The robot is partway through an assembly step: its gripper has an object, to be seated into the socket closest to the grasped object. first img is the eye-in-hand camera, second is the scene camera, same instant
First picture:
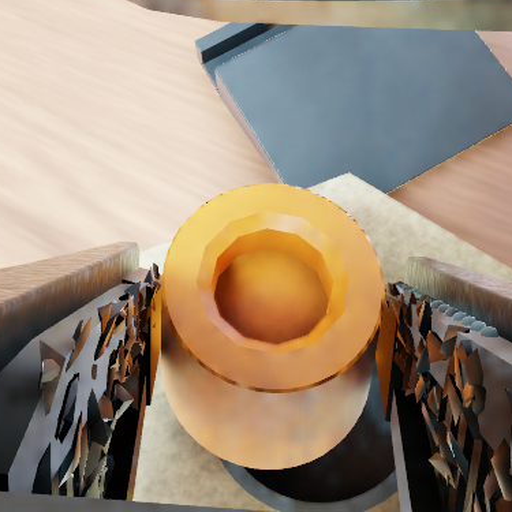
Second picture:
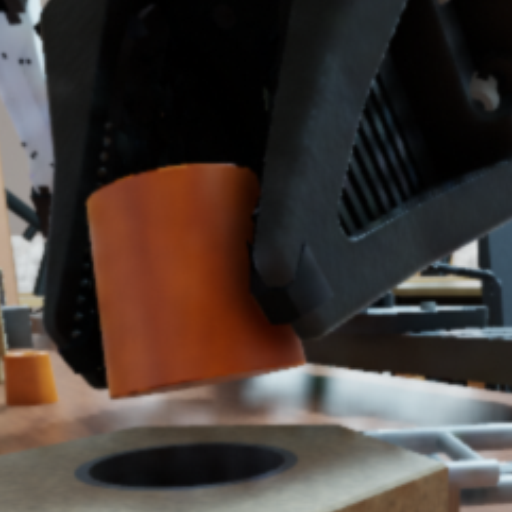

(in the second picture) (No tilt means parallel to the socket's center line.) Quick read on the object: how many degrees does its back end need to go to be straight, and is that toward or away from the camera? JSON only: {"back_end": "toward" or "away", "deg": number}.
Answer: {"back_end": "toward", "deg": 8.9}

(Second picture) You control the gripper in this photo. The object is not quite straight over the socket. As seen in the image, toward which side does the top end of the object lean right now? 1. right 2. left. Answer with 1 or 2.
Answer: 2

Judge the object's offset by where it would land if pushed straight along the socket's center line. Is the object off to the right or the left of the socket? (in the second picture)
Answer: It's off to the right.

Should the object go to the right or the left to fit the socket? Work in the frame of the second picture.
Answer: It should go to the left.

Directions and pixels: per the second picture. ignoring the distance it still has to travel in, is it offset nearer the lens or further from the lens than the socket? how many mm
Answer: nearer the lens, 4.0 mm
